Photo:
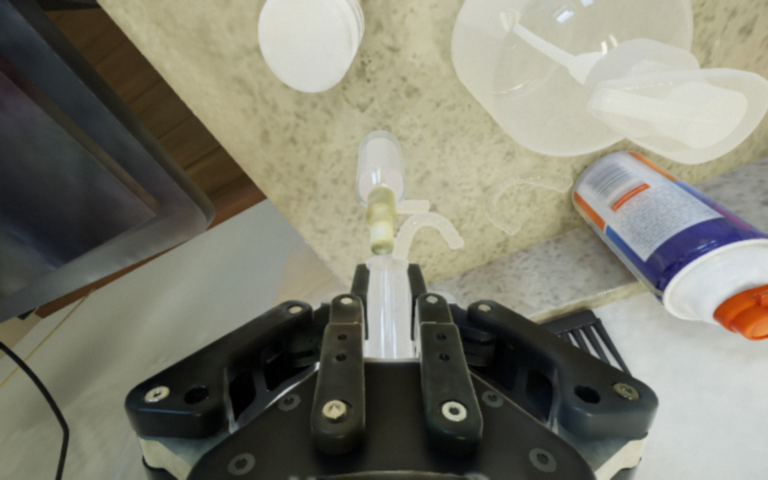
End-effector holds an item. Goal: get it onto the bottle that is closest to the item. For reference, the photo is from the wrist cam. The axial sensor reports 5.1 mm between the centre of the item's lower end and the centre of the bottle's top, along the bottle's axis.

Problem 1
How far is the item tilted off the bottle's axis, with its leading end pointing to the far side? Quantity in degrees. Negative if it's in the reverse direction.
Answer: -25
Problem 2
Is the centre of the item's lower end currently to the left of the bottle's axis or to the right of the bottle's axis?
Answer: right
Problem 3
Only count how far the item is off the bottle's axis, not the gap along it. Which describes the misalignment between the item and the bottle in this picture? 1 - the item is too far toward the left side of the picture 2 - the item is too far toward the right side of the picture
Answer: 2
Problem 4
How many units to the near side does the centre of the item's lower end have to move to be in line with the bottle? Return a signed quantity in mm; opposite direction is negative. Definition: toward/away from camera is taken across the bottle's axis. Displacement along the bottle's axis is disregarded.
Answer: 5.4
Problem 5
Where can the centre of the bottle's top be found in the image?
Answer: [382, 248]
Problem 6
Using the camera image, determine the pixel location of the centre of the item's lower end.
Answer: [387, 263]
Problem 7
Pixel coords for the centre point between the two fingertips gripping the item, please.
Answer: [387, 281]
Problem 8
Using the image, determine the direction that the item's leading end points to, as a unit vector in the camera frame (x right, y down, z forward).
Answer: [-0.01, -0.88, 0.47]
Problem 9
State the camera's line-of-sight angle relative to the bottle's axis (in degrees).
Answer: 38°
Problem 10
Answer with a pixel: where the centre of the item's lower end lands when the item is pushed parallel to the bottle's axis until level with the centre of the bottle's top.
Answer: [386, 256]
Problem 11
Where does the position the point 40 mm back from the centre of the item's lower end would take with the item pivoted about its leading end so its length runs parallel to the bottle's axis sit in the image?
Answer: [388, 327]
